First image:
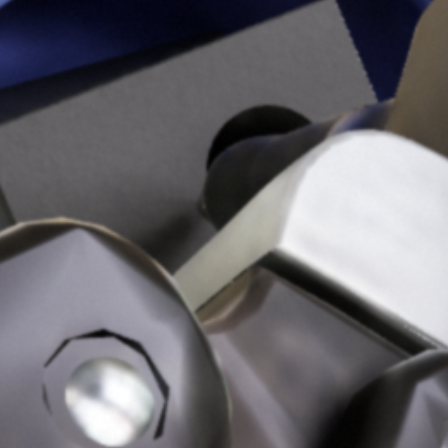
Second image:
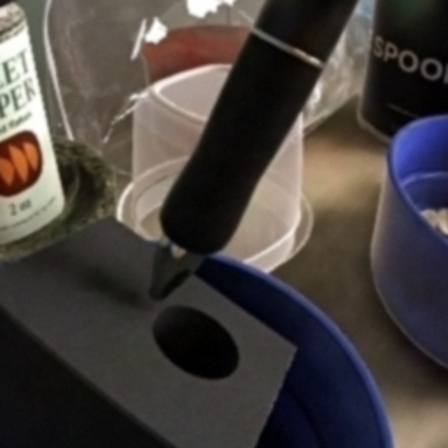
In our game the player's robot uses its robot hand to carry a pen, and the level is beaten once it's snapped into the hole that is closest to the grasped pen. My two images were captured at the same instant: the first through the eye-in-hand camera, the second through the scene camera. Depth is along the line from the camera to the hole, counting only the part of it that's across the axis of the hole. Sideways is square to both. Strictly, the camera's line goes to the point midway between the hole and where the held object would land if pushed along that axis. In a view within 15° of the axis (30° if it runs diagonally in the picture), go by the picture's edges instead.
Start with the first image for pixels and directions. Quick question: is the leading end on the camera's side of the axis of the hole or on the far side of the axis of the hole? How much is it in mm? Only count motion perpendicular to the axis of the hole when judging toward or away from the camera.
10.2 mm to the camera's side
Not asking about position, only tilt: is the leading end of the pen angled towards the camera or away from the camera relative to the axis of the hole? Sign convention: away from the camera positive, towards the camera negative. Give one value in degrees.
1
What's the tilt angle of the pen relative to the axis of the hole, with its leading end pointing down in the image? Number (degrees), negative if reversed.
-2
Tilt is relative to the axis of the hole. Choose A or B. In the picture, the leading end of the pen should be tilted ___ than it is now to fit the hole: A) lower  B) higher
A
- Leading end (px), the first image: [207, 205]
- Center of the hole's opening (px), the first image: [272, 174]
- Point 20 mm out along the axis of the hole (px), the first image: [341, 152]
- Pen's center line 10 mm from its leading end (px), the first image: [237, 199]
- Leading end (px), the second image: [155, 296]
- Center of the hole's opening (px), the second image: [196, 340]
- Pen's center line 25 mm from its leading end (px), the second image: [220, 177]
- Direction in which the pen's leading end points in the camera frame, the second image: [-0.38, 0.80, 0.46]
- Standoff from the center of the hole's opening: 2.6 mm
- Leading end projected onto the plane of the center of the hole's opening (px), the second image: [149, 306]
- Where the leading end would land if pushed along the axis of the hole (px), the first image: [200, 207]
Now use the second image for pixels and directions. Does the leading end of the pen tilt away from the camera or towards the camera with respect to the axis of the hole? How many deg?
1° away
